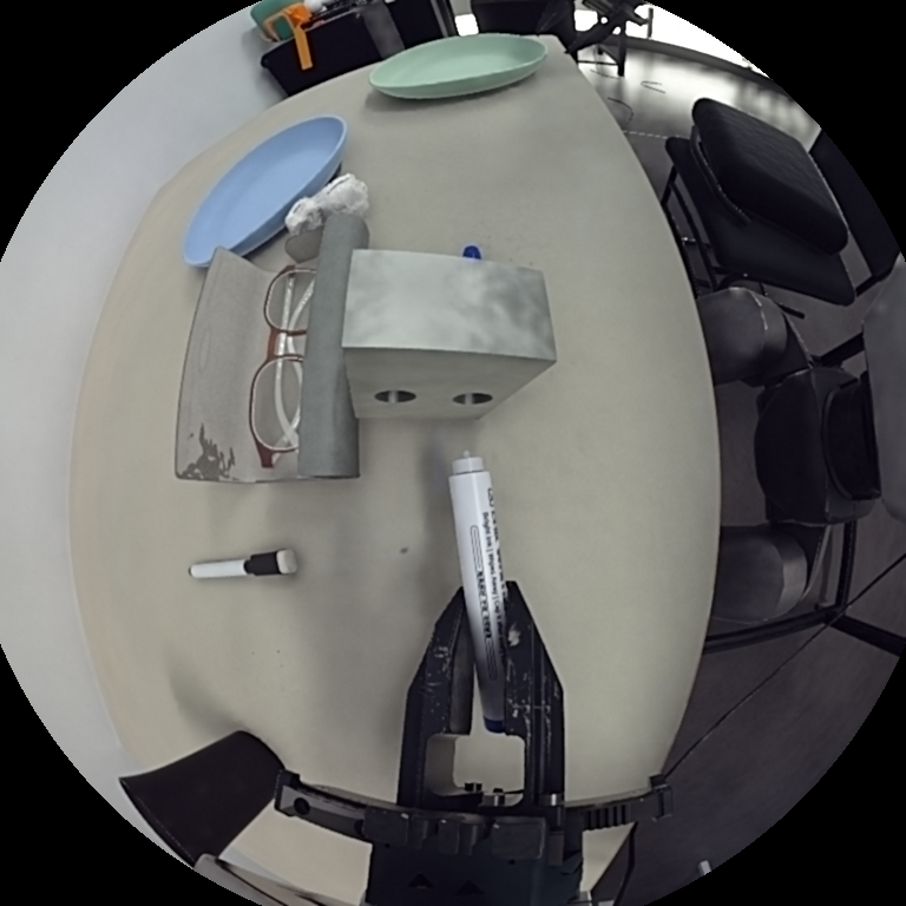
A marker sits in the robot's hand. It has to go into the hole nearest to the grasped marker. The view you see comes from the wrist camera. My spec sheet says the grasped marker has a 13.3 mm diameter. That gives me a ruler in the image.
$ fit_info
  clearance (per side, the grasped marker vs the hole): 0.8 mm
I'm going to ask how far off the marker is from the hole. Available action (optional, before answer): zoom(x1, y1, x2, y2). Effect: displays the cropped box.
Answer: zoom(320, 310, 600, 590)
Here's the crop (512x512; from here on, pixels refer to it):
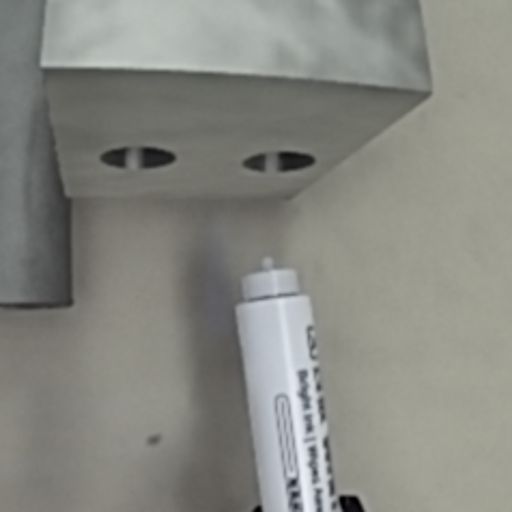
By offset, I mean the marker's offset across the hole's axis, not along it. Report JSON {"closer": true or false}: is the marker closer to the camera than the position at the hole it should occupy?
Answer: {"closer": true}
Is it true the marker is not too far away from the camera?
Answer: Yes
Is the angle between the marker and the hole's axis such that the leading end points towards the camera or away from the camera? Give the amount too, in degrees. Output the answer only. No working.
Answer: away, 1°
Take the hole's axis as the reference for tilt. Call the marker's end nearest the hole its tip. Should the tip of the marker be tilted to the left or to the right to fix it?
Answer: The tip should be tilted to the right.
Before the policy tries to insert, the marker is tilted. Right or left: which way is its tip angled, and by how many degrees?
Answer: Left, 6 degrees
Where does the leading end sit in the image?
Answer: (266, 257)
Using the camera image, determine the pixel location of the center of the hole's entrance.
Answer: (279, 162)
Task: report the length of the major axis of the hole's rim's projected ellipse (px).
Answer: 74 px
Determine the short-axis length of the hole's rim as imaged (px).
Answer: 21 px
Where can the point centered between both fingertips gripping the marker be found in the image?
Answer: (308, 503)
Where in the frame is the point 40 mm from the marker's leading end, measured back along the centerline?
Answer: (296, 475)
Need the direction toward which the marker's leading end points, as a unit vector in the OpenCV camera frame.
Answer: [-0.13, -0.98, 0.15]
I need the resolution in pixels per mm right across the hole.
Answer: 5.0
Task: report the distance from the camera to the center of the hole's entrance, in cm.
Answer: 12.4 cm
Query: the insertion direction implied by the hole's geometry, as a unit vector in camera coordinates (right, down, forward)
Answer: [-0.03, -0.99, 0.13]
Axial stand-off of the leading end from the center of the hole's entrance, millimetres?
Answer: 20 mm
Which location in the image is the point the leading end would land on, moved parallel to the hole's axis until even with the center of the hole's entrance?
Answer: (262, 152)
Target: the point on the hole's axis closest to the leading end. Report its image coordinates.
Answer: (283, 261)
